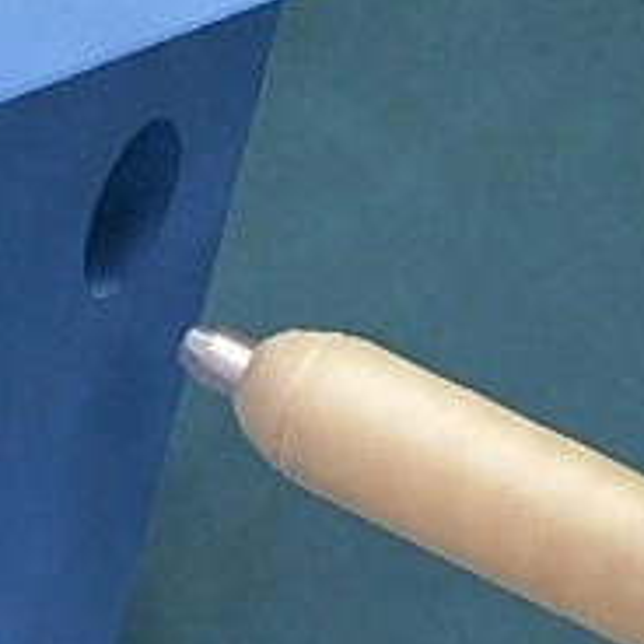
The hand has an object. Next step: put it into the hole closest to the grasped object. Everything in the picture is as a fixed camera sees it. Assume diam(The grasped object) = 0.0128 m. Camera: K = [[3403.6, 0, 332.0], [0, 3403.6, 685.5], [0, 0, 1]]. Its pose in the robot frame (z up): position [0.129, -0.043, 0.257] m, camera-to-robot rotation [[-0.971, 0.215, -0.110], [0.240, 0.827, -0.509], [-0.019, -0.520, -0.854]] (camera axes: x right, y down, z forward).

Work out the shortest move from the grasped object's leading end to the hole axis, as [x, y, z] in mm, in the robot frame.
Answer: [-2.6, -2.8, 9.2]

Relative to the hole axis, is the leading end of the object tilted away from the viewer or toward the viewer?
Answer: toward

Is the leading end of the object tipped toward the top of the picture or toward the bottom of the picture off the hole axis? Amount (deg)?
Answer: up, 3 degrees

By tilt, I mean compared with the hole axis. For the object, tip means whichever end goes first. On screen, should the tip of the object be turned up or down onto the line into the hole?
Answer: down

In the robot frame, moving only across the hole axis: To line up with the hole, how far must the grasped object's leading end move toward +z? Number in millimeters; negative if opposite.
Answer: 9

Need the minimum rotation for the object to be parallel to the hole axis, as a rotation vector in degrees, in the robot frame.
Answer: [3, 3, 1]

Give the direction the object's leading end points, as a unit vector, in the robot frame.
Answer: [0.73, -0.68, 0.07]

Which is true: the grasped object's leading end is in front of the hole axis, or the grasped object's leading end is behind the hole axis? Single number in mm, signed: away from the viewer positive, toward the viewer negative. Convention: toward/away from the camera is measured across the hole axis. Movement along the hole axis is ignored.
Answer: 6

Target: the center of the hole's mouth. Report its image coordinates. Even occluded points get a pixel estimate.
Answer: [133, 208]

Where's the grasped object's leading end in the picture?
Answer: [186, 341]

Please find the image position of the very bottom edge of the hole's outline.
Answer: [96, 296]

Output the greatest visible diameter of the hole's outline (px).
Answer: 192 px

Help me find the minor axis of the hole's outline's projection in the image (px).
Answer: 70 px

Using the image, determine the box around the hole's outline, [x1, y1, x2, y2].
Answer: [84, 117, 180, 297]

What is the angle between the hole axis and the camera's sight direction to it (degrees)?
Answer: 69 degrees

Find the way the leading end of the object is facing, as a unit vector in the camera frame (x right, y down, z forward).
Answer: [-0.87, -0.44, 0.21]

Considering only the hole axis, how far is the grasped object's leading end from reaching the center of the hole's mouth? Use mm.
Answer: 7 mm

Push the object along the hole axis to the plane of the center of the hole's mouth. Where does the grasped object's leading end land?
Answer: [117, 312]
